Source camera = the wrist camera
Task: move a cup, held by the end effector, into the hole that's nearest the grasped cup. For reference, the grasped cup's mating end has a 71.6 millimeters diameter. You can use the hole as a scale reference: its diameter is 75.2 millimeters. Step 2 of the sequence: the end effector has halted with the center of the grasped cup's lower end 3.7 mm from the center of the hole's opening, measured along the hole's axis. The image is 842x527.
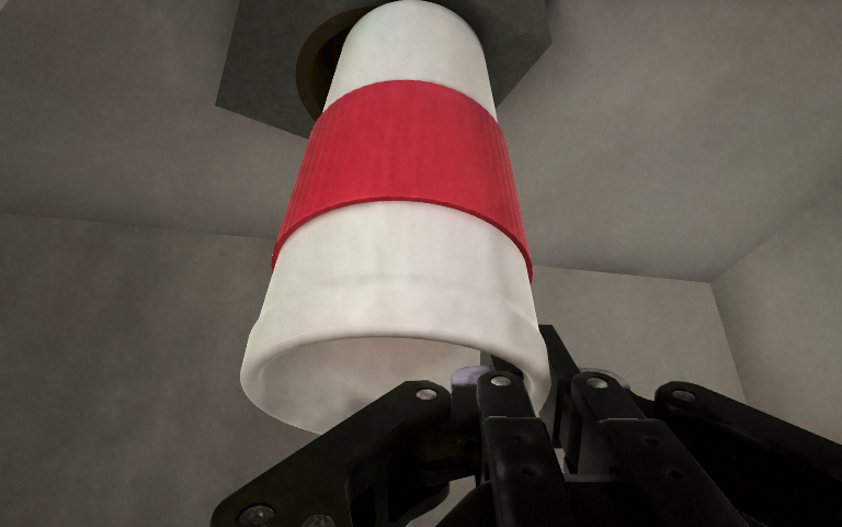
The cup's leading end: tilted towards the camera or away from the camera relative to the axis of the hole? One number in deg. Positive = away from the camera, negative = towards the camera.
4.2
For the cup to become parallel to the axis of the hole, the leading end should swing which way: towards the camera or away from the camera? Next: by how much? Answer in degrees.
4.2° towards
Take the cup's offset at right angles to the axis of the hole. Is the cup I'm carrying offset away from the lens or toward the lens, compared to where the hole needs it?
It's offset toward the lens.
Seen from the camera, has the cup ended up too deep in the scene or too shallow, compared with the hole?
Too shallow
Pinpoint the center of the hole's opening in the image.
[386, 91]
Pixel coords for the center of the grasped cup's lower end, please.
[413, 70]
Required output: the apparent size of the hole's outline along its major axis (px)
153
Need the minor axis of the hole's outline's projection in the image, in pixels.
122
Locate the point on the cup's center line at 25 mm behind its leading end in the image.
[411, 104]
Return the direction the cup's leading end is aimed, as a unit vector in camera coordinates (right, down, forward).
[0.02, -0.82, 0.58]
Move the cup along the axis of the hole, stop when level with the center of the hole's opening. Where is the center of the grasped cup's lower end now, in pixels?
[413, 65]
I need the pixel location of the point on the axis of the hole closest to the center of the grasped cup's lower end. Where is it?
[386, 96]
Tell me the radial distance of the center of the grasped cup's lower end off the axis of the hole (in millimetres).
20
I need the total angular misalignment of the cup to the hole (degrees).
4.2
